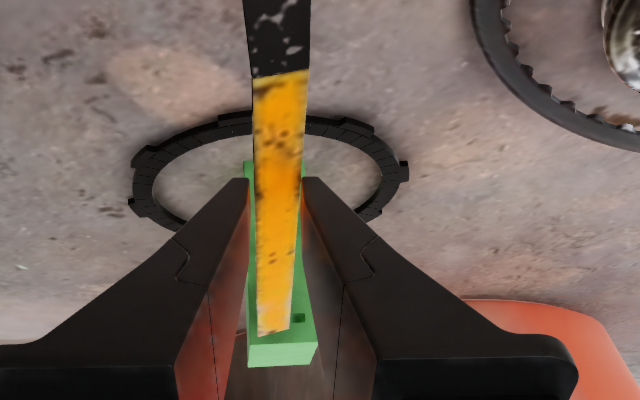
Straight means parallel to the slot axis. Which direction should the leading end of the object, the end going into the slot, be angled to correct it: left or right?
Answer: left
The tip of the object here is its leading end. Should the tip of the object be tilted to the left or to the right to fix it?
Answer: The tip should be tilted to the left.
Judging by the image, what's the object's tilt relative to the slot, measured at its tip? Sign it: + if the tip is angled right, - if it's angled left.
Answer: 3.8°
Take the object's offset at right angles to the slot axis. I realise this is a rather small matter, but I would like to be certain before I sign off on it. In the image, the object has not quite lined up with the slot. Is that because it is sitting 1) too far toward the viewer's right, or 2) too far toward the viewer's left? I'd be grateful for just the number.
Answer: 2
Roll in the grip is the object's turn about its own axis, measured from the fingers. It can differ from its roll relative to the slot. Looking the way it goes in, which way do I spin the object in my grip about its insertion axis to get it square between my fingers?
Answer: Clockwise
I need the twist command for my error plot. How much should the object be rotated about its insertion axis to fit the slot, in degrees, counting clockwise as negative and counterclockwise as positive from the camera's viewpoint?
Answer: -12.1°
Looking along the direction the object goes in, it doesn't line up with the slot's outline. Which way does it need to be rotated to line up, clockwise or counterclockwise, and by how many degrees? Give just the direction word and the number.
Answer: clockwise 12.1
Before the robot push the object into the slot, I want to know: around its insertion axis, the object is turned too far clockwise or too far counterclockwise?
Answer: Too far counterclockwise
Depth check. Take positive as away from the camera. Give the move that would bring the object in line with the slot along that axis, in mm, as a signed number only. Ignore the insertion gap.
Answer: +8.3
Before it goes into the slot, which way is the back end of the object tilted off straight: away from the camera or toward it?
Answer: The back end is tilted 3.6° away from the camera.
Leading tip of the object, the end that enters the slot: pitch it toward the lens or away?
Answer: Away
